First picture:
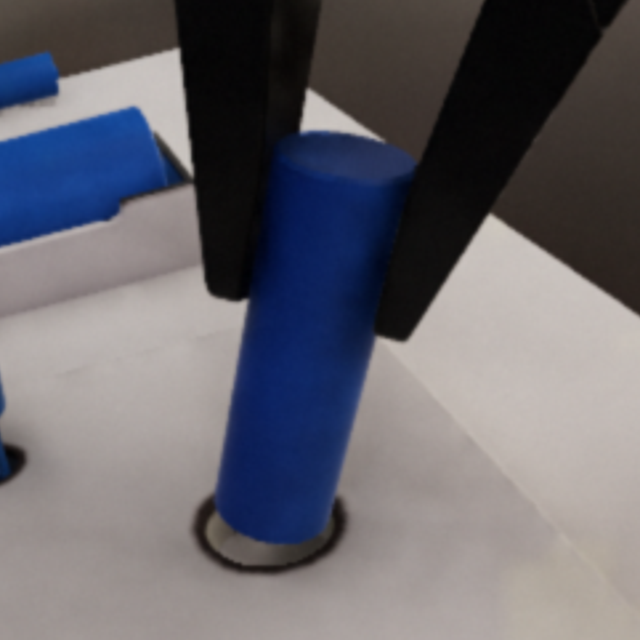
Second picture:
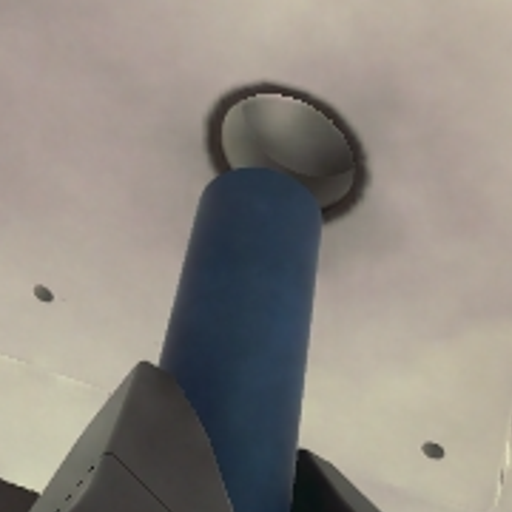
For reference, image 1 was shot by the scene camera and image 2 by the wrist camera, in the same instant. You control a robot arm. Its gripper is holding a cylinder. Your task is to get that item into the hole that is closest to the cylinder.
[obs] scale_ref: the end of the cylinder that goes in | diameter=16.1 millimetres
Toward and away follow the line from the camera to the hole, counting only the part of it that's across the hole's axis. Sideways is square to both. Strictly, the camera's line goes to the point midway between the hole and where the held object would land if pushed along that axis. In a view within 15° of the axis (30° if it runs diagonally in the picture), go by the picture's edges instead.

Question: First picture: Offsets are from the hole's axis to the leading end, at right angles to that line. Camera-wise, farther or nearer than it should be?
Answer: Nearer
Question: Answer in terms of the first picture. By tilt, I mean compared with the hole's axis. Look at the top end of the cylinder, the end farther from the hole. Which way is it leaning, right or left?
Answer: Right
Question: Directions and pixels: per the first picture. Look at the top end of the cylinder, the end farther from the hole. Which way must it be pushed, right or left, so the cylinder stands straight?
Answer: Left
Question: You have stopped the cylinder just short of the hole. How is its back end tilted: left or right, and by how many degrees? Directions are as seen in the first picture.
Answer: Right, 15°
